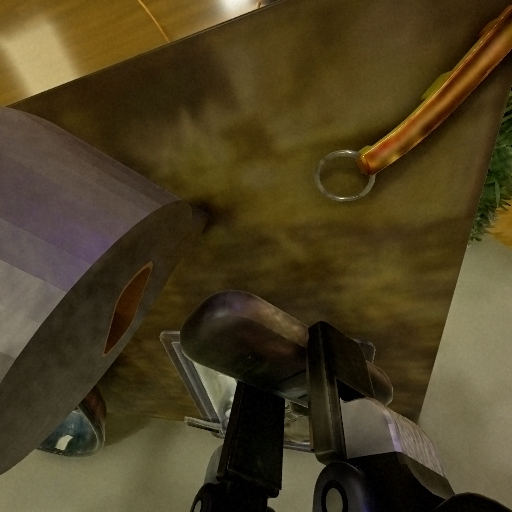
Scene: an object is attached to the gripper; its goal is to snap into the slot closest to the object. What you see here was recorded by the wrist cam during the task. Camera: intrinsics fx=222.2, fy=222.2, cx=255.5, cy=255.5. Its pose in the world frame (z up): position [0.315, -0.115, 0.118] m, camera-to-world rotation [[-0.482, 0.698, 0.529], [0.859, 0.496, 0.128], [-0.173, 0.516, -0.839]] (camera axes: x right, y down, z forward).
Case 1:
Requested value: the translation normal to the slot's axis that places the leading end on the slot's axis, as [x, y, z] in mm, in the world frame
[11.6, 0.0, 1.7]
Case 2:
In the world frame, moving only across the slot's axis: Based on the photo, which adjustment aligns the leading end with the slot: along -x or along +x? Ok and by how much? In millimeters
12 mm +x
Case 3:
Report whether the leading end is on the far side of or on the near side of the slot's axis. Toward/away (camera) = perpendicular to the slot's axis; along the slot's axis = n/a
Near side
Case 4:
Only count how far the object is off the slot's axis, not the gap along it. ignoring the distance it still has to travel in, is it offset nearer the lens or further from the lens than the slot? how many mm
nearer the lens, 9 mm
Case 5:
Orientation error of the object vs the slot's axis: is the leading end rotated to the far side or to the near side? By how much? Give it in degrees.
14 deg to the near side
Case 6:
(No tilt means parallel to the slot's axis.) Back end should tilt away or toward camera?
toward
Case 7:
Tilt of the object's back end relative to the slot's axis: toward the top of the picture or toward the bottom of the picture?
Up
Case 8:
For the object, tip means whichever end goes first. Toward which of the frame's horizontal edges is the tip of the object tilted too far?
Toward the bottom edge
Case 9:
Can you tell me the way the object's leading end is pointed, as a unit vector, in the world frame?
[-0.17, -0.97, 0.16]
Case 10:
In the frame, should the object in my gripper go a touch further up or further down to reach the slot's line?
down
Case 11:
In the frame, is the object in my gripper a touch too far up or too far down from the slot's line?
up
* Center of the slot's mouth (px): (126, 312)
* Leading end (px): (191, 315)
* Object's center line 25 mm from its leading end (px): (252, 345)
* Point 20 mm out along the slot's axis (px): (181, 339)
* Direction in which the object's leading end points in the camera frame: [-0.78, -0.52, -0.35]
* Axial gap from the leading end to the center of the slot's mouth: 19 mm
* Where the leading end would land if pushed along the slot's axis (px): (136, 287)
